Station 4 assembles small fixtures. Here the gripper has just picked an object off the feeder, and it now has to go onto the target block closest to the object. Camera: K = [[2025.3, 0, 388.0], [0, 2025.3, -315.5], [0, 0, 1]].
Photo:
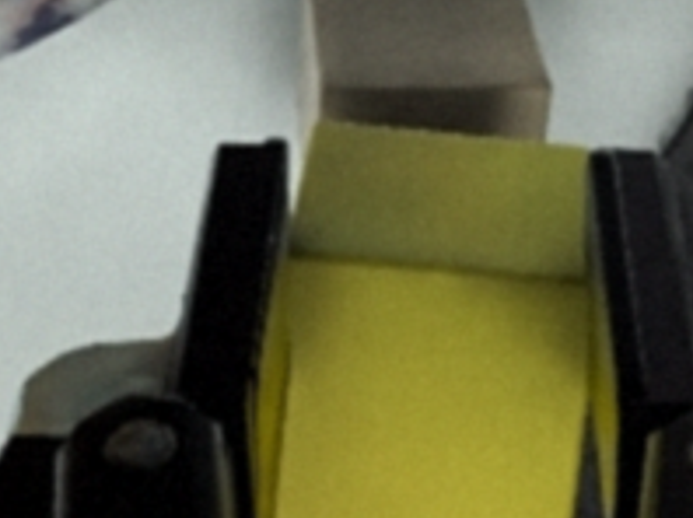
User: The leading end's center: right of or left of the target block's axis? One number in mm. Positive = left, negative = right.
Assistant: 2
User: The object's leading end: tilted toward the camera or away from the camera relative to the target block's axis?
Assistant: Away
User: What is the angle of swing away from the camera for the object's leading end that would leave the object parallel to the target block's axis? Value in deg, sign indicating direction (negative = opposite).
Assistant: -11
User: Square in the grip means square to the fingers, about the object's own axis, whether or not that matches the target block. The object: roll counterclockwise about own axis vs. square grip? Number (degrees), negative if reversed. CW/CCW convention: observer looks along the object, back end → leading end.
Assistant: -6
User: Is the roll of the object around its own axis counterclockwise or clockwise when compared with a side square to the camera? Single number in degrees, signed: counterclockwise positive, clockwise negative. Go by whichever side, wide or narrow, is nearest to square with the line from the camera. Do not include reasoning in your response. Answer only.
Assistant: -5
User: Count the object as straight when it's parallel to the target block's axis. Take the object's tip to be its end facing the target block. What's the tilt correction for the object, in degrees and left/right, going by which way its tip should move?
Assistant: 7° left
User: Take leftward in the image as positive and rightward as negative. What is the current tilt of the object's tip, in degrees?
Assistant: -7°
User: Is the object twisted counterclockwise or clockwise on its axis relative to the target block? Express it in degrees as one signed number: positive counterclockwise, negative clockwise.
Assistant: -1
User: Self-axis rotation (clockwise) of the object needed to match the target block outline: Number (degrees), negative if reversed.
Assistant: -1
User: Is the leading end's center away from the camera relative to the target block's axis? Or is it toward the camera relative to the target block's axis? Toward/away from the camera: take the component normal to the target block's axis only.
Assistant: Toward
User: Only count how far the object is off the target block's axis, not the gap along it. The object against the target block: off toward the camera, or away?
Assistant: toward the camera
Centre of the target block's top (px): (430, 167)
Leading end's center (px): (438, 256)
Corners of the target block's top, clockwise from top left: (319, 86), (555, 84), (535, 243), (306, 247)
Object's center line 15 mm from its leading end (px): (438, 332)
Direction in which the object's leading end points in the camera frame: [0.02, -0.23, 0.97]
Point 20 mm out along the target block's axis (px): (458, 278)
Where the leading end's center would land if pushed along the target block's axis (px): (413, 155)
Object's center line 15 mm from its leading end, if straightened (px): (461, 351)
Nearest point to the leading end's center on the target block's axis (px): (455, 268)
